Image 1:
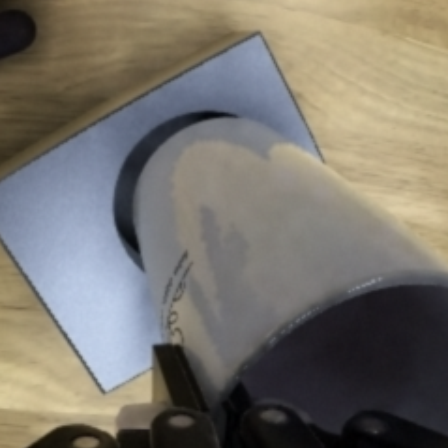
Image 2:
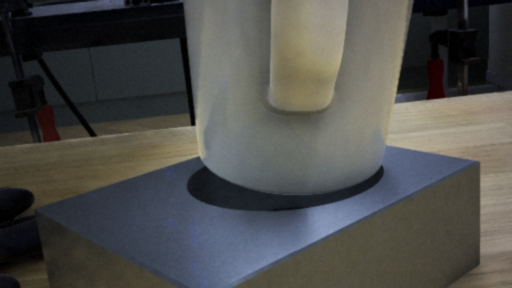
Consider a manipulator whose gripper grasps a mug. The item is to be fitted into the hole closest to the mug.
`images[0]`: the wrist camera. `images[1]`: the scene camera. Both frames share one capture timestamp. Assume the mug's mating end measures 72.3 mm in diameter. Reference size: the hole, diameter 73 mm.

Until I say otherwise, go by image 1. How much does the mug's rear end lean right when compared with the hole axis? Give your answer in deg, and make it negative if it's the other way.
4
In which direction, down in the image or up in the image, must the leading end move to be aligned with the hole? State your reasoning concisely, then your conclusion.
Leading end at (220, 202), hole at (207, 204)
Gap along the axis ≈ 6.9 mm
Pushed straight in, it lands at (216, 197)
Its miss has a component of 7.2 px up in the image
Scale that way ≈ 2.51 px/mm
Offset = 7.2 / 2.51 = 2.9 mm
Answer: Down
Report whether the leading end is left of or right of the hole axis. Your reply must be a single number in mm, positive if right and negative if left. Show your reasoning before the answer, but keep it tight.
Leading end at (220, 202), hole at (207, 204)
Gap along the axis ≈ 6.9 mm
Pushed straight in, it lands at (216, 197)
Its miss has a component of 9.0 px right
Scale that way ≈ 2.52 px/mm
Offset = 9.0 / 2.52 = 3.6 mm
Answer: 3.6
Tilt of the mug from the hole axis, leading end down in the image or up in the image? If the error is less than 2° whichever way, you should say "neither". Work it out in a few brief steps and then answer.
Leading end at (220, 202)
50 mm back along its center line: (264, 266)
If it were straight, that would be at (257, 239)
The difference has a component of 28.0 px down in the image
At about 3.05 px/mm, that's 28.0 / 3.05 = 9.2 mm
Its rear end leans asin(9.2 / 50) = 11° that way, so its leading end points up in the image
Answer: Up
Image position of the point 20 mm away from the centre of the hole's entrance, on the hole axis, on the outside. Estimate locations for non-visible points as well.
(219, 217)
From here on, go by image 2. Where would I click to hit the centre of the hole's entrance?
(284, 173)
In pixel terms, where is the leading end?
(290, 152)
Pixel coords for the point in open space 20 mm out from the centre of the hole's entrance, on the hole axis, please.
(279, 121)
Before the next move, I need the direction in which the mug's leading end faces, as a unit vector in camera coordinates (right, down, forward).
[-0.01, 0.91, 0.42]
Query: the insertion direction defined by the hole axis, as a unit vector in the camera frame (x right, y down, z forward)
[0.09, 0.96, 0.27]
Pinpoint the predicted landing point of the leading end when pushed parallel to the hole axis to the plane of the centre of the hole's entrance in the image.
(291, 170)
